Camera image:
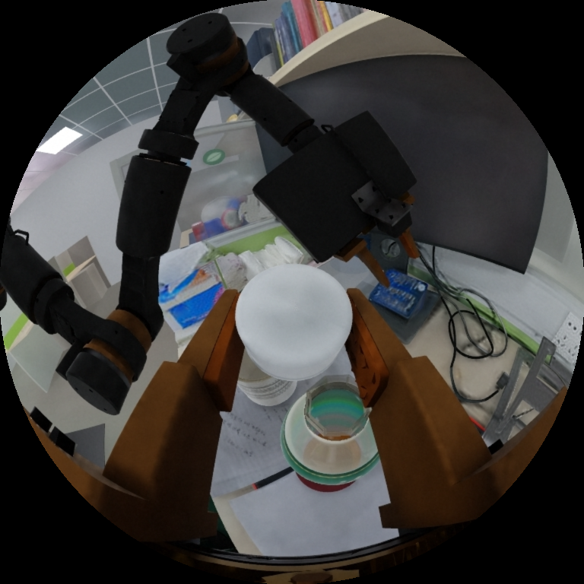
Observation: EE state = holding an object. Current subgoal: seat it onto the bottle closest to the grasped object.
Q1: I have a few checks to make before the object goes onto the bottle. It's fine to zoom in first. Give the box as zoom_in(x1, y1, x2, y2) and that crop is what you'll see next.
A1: zoom_in(200, 240, 450, 490)
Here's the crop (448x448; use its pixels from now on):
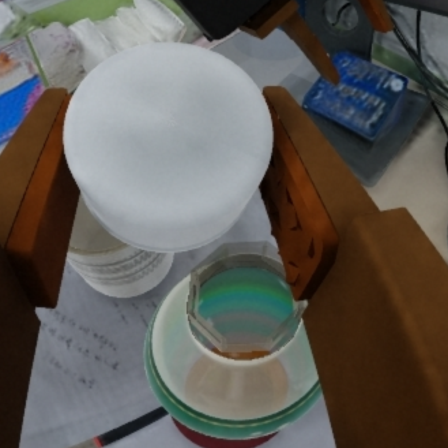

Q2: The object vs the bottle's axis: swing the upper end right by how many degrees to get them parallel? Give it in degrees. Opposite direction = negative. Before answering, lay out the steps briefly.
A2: Lower end at (167, 165)
10 mm back along its center line: (168, 139)
If it were straight, that would be at (157, 121)
The difference has a component of 9.7 px right
At about 6.61 px/mm, that's 9.7 / 6.61 = 1.5 mm
Its upper end leans asin(1.5 / 10) = 9° that way, so its lower end points left
Answer: -9

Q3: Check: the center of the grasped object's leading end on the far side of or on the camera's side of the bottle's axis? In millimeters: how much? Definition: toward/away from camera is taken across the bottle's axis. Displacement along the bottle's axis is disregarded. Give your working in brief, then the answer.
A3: Lower end at (167, 165), bottle at (246, 289)
Gap along the axis ≈ 25.9 mm
Pushed straight on, it lands at (184, 241)
Its miss has a component of 55.3 px away from the camera
Scale that way ≈ 4.06 px/mm
Offset = 55.3 / 4.06 = 13.6 mm
Answer: Far side, 13.6 mm

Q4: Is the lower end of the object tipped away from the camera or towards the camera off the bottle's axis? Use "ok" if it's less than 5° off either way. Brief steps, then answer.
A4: If it were straight, the object would be seen about 44° from end-on
It's seen about 22° from end-on
Its upper end leans 44 - 22 = 22° towards the camera, so its lower end points away from the camera
Answer: Away
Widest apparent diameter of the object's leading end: 175 px
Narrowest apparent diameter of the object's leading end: 161 px
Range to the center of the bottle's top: 7.7 cm
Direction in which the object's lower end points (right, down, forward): [-0.01, 0.56, 0.83]
